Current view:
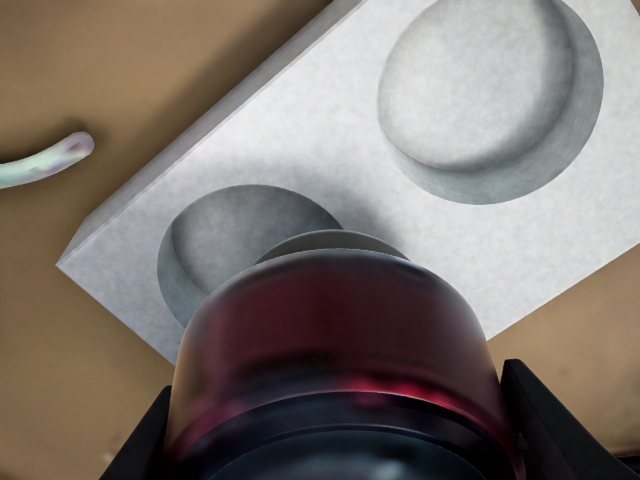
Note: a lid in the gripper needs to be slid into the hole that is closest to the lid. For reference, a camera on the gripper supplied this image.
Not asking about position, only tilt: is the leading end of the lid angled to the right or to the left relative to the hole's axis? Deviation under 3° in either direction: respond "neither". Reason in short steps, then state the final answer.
Leading end at [332, 301]
50 mm back along its center line: [343, 463]
If it were straight, that would be at [340, 441]
The difference has a component of 5.0 px to the right
At about 5.11 px/mm, that's 5.0 / 5.11 = 1.0 mm
Its tail end leans asin(1.0 / 50) = 1° that way, so its leading end points to the left
=> neither
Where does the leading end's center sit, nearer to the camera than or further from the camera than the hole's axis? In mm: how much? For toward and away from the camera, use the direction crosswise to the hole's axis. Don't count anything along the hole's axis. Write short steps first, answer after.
Leading end at [332, 301], hole at [258, 277]
Gap along the axis ≈ 13.9 mm
Pushed straight in, it lands at [330, 273]
Its miss has a component of 5.8 px nearer to the camera
Scale that way ≈ 3.16 px/mm
Offset = 5.8 / 3.16 = 1.8 mm
=> nearer, 1.8 mm
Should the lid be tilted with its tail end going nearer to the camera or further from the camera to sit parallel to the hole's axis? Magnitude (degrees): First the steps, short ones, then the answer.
If it were straight, the lid would be seen about 33° from end-on
It's seen about 40° from end-on
Its tail end leans 40 - 33 = 7° further from the camera, so its leading end points nearer to the camera
=> nearer, 7°
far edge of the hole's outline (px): [258, 359]
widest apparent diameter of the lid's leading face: 180 px
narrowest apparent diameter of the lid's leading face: 139 px
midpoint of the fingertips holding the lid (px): [341, 389]
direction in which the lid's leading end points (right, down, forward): [-0.03, -0.57, 0.82]
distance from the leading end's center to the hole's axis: 19.7 mm
